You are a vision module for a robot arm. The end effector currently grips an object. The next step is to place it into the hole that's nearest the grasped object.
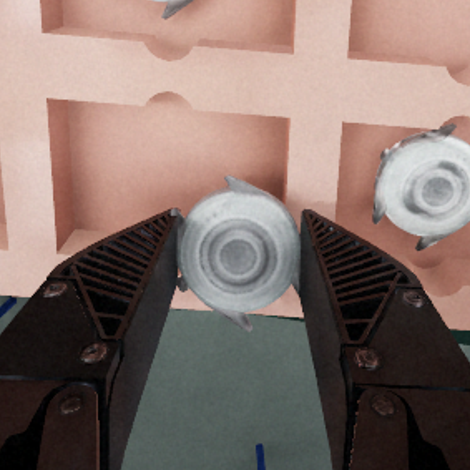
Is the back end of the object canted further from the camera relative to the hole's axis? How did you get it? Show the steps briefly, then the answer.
Leading end at (239,242)
10 mm back along its center line: (238,256)
If it were straight, that would be at (238,261)
The difference has a component of 4.7 px nearer to the camera
At about 2.69 px/mm, that's 4.7 / 2.69 = 1.7 mm
Its back end leans asin(1.7 / 10) = 10° that way, so its leading end points further from the camera
So: No
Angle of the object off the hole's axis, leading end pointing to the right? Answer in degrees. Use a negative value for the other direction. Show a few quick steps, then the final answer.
Leading end at (239,242)
10 mm back along its center line: (238,256)
If it were straight, that would be at (238,261)
The difference has a component of 1.1 px to the left
At about 3.05 px/mm, that's 1.1 / 3.05 = 0.4 mm
Its back end leans asin(0.4 / 10) = 2° that way, so its leading end points to the right
So: 2
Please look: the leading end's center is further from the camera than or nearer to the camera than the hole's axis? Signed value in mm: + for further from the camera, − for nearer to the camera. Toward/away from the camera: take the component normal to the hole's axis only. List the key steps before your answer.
Leading end at (239,242), hole at (170,188)
Gap along the axis ≈ 8.0 mm
Pushed straight in, it lands at (240,229)
Its miss has a component of 26.4 px further from the camera
Scale that way ≈ 2.48 px/mm
Offset = 26.4 / 2.48 = 10.6 mm
So: 10.6
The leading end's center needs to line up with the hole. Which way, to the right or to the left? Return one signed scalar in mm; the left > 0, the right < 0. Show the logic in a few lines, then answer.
Leading end at (239,242), hole at (170,188)
Gap along the axis ≈ 8.0 mm
Pushed straight in, it lands at (240,229)
Its miss has a component of 77.4 px to the right
Scale that way ≈ 2.76 px/mm
Offset = 77.4 / 2.76 = 28.0 mm
So: 28.0
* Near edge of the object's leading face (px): (253,185)
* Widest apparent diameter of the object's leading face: 119 px
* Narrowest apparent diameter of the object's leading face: 116 px
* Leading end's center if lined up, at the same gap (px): (165,199)
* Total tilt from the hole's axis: 10°
